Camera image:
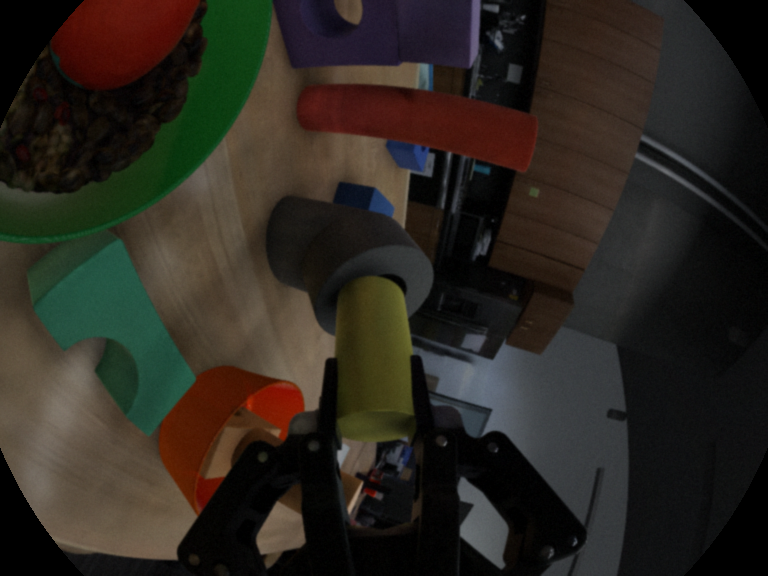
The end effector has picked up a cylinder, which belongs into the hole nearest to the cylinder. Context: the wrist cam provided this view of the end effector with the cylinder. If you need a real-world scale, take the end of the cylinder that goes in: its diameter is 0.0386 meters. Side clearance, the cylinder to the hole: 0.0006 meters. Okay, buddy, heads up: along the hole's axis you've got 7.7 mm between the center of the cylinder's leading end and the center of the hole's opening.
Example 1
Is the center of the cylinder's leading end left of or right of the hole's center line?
Left
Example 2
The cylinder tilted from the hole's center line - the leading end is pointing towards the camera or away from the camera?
Away
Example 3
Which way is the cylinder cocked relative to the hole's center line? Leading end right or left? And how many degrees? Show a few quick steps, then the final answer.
Leading end at (371, 301)
50 mm back along its center line: (373, 378)
If it were straight, that would be at (409, 374)
The difference has a component of 32.6 px left
At about 2.14 px/mm, that's 32.6 / 2.14 = 15.2 mm
Its rear end leans asin(15.2 / 50) = 18° that way, so its leading end points right
=> Right, 18 degrees
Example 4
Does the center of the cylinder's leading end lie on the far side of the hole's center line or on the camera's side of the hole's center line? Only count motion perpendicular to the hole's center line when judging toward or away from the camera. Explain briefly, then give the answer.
Leading end at (371, 301), hole at (377, 298)
Gap along the axis ≈ 7.7 mm
Pushed straight in, it lands at (366, 292)
Its miss has a component of 11.3 px towards the camera
Scale that way ≈ 1.05 px/mm
Offset = 11.3 / 1.05 = 10.8 mm
=> Camera's side
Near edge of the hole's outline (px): (367, 279)
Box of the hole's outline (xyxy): [347, 274, 406, 320]
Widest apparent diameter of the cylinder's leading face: 67 px
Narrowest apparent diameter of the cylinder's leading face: 47 px
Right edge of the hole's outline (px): (406, 283)
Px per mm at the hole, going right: 1.6
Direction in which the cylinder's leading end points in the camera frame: [-0.06, -0.68, 0.73]
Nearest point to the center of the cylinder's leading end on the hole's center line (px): (382, 307)
